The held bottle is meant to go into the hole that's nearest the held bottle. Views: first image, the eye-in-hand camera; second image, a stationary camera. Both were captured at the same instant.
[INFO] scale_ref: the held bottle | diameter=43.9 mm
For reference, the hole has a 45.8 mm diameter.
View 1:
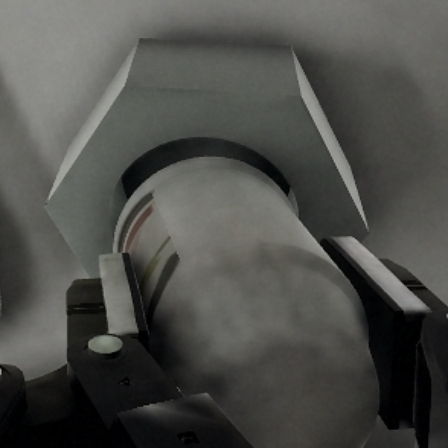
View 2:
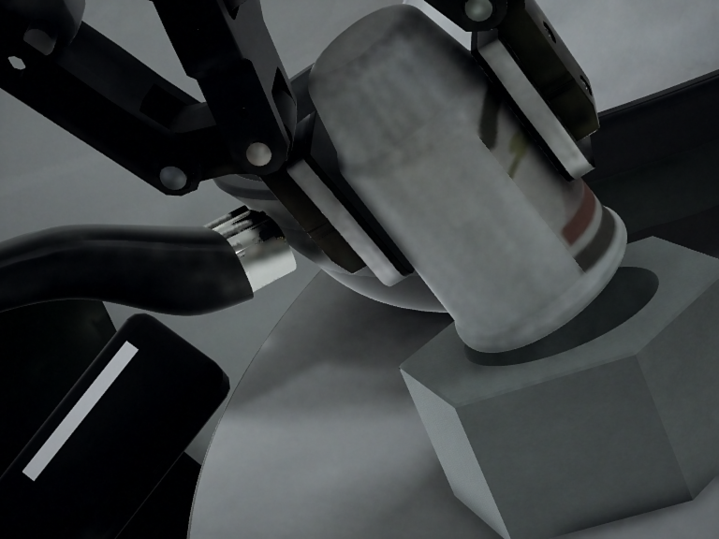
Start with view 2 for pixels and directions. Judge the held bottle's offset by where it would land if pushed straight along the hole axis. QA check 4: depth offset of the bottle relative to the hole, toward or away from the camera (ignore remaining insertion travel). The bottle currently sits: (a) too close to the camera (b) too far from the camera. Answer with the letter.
b
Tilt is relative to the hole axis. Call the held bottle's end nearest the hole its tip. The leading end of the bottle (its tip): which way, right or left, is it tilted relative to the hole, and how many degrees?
Right, 14.1°
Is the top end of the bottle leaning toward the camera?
Yes
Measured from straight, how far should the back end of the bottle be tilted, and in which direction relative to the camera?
9.7°, away from the camera
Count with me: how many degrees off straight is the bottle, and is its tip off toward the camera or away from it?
9.7 degrees, away from the camera.
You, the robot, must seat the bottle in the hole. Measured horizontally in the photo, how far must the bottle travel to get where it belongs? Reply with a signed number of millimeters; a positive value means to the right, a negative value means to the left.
+0.6 mm
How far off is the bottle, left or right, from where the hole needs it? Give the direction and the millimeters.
0.6 mm left
